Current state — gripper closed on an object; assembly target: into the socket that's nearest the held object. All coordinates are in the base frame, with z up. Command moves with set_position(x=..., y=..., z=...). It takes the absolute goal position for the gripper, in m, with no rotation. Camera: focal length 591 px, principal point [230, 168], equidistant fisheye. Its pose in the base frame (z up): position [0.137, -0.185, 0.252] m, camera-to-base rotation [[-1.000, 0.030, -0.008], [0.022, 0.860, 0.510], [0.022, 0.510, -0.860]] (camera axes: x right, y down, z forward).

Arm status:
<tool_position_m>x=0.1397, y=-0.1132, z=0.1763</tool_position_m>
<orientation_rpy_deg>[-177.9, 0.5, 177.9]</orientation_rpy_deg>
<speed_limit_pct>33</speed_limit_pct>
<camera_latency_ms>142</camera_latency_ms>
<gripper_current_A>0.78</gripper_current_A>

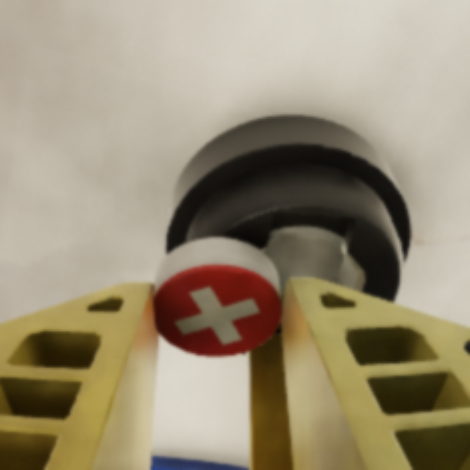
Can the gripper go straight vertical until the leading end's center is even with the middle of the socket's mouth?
set_position(x=0.1397, y=-0.1132, z=0.1709)
